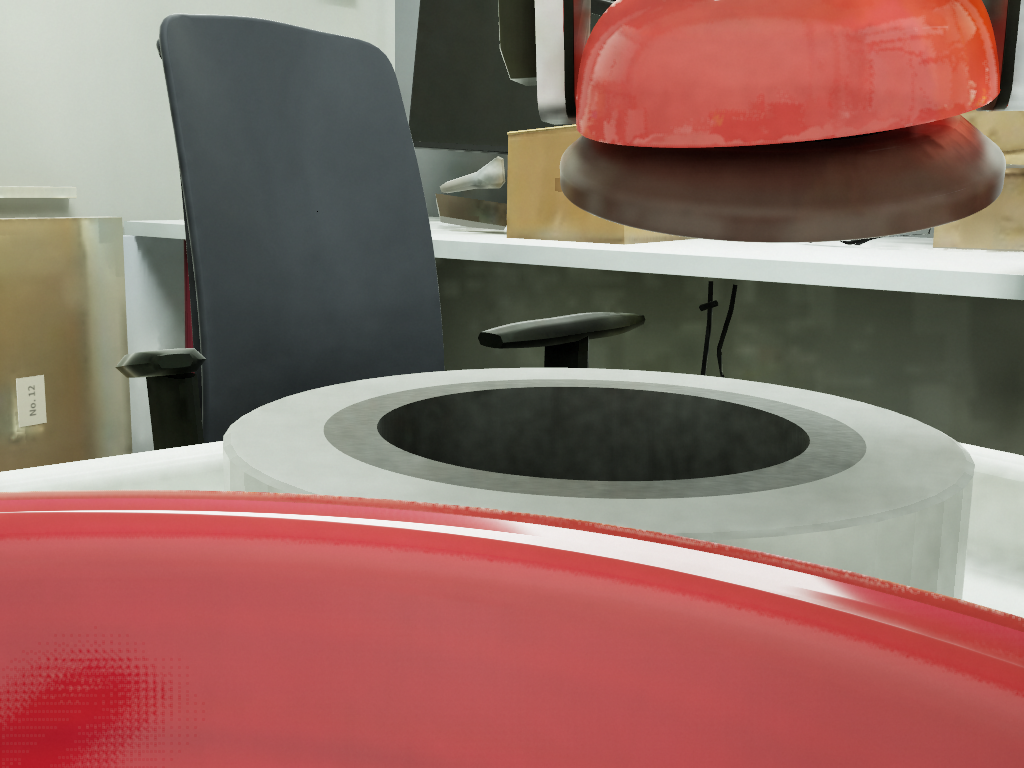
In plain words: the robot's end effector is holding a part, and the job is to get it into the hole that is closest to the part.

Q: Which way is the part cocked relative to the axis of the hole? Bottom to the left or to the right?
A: right
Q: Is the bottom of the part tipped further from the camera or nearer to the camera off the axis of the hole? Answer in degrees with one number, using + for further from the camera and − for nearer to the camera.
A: 15
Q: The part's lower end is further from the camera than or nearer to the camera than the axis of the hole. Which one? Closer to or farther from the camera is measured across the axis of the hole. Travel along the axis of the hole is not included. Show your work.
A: Bottom at (772, 177), hole at (590, 425)
Gap along the axis ≈ 43.4 mm
Pushed straight in, it lands at (758, 427)
Its miss has a component of 6.0 px further from the camera
Scale that way ≈ 1.19 px/mm
Offset = 6.0 / 1.19 = 5.0 mm
Answer: further
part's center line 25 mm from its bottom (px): (779, 24)
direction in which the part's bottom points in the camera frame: [0.05, 0.91, 0.42]
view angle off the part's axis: 75°
